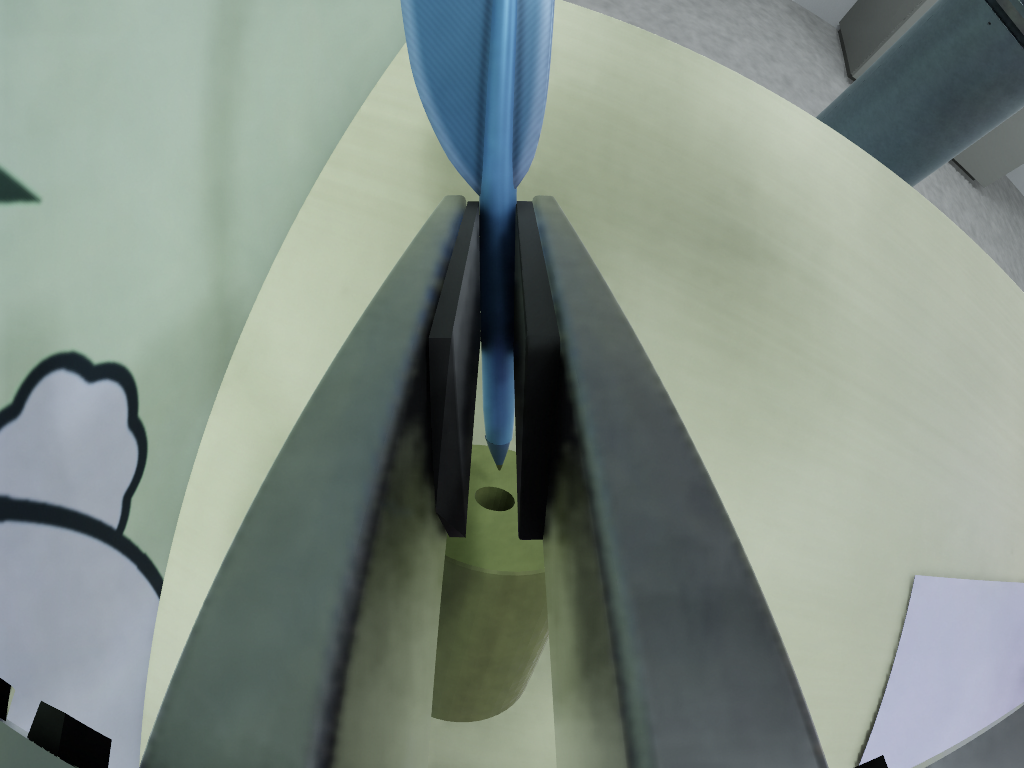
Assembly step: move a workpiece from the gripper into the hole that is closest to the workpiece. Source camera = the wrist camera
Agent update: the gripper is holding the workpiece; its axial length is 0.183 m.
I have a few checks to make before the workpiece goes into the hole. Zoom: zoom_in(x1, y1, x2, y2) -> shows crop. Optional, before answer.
zoom_in(400, 340, 630, 570)
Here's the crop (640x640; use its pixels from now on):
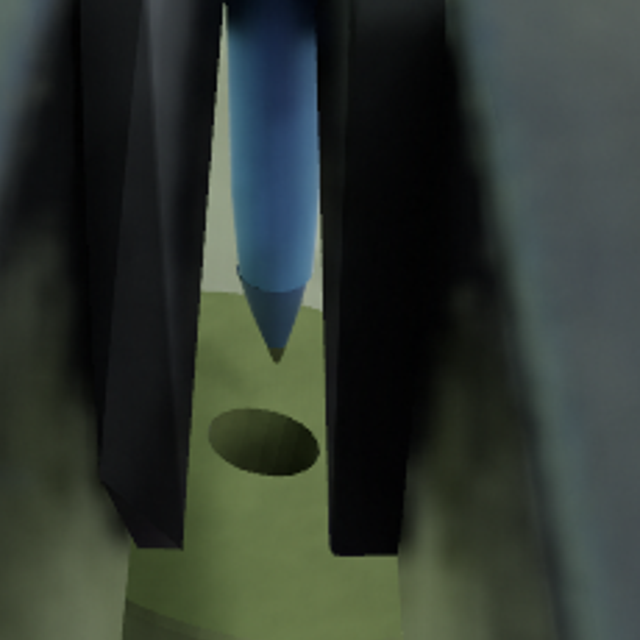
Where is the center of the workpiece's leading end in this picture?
(276, 361)
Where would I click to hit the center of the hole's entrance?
(263, 441)
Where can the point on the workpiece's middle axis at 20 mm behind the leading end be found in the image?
(271, 147)
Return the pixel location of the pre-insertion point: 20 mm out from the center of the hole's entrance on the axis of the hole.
(316, 225)
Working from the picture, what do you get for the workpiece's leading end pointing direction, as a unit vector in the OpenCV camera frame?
[0.01, 0.88, 0.47]
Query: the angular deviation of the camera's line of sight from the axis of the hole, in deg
54
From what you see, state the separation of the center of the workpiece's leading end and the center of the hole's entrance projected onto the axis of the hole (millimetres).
5
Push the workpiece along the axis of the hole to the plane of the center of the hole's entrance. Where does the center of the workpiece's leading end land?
(266, 406)
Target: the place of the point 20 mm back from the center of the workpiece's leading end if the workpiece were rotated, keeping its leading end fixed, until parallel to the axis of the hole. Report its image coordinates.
(329, 142)
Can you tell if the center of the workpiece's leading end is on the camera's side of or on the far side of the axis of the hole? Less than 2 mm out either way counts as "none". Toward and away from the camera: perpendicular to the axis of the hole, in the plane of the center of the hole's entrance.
far side
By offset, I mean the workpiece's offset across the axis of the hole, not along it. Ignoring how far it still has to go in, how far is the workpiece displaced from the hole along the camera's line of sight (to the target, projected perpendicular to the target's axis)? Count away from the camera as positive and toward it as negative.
+5 mm
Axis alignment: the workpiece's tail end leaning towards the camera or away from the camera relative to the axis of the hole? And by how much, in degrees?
6° towards
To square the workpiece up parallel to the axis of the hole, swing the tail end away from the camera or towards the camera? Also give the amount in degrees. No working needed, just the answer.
6° away
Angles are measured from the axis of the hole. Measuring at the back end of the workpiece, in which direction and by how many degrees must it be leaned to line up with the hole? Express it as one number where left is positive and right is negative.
-12°
